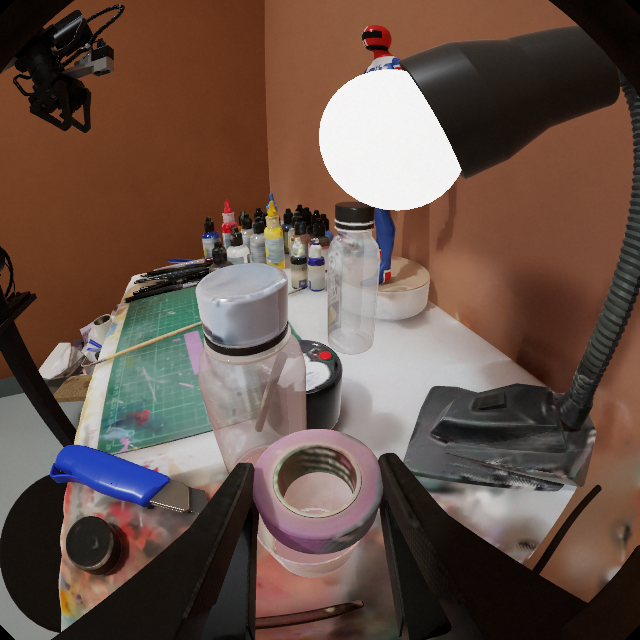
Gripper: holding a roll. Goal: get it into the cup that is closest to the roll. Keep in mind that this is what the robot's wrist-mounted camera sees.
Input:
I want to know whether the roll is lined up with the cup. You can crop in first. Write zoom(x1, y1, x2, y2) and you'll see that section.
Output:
zoom(250, 410, 470, 630)
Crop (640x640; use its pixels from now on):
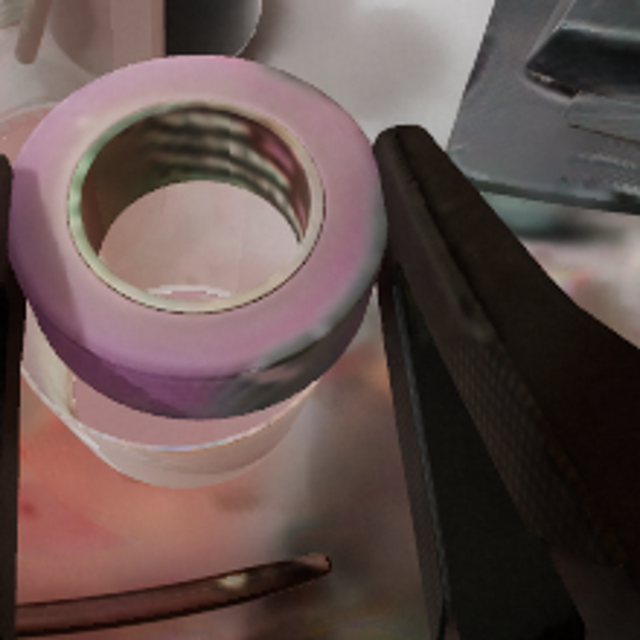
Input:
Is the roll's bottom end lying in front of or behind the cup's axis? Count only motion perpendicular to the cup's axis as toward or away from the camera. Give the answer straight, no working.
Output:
In front
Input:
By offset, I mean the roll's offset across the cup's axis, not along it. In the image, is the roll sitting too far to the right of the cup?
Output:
Yes
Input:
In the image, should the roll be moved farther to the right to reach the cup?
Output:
No
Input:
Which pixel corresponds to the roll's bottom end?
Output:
(199, 263)
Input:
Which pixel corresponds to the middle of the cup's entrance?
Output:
(172, 292)
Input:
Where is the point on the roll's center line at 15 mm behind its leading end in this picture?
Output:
(196, 207)
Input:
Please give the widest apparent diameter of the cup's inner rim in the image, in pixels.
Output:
334 px
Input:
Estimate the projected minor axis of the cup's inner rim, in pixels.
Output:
286 px
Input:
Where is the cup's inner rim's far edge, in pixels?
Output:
(162, 157)
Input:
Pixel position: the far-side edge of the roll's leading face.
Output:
(186, 129)
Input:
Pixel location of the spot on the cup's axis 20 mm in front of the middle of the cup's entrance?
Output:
(166, 239)
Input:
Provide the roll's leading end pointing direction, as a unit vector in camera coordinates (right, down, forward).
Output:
[0.02, 0.86, 0.50]
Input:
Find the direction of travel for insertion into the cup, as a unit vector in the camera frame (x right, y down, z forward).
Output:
[0.02, 0.85, 0.52]
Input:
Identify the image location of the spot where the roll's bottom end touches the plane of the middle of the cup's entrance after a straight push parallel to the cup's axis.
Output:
(204, 346)
